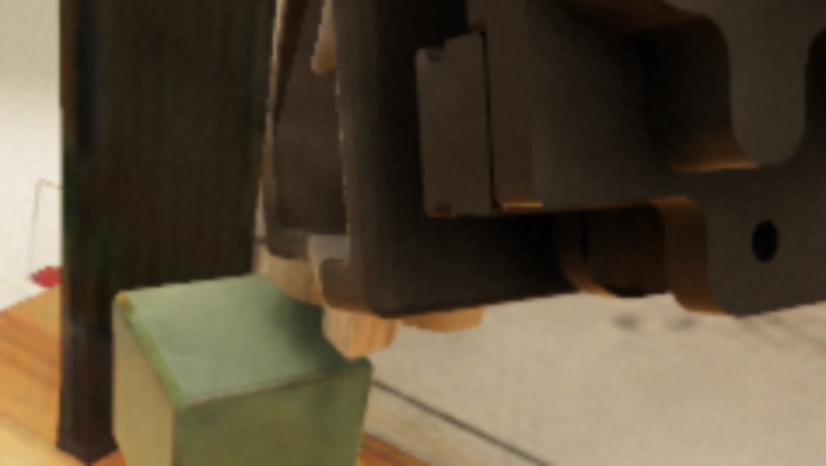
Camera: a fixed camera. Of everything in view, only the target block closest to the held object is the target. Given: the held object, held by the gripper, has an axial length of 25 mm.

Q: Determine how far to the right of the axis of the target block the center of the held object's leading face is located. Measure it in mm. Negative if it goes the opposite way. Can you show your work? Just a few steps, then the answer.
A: Leading end at (374, 300), target block at (244, 326)
Gap along the axis ≈ 4.3 mm
Pushed straight on, it lands at (370, 323)
Its miss has a component of 124.8 px right
Scale that way ≈ 6.59 px/mm
Offset = 124.8 / 6.59 = 18.9 mm
Answer: 18.9
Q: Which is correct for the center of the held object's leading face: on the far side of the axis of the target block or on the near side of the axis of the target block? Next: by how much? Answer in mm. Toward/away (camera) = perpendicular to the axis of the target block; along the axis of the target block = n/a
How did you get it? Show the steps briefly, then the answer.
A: Leading end at (374, 300), target block at (244, 326)
Gap along the axis ≈ 4.3 mm
Pushed straight on, it lands at (370, 323)
Its miss has a component of 17.2 px to the far side
Scale that way ≈ 3.53 px/mm
Offset = 17.2 / 3.53 = 4.9 mm
Answer: 4.9 mm to the far side
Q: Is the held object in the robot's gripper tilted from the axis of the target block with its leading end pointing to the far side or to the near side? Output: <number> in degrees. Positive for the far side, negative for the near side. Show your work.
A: If it were straight, the held object would be seen about 59° from end-on
It's seen about 59° from end-on
Its rear end leans 59 - 59 = 0°
Answer: 0
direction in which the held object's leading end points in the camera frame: [-0.22, 0.83, 0.51]
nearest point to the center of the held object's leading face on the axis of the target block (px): (246, 302)
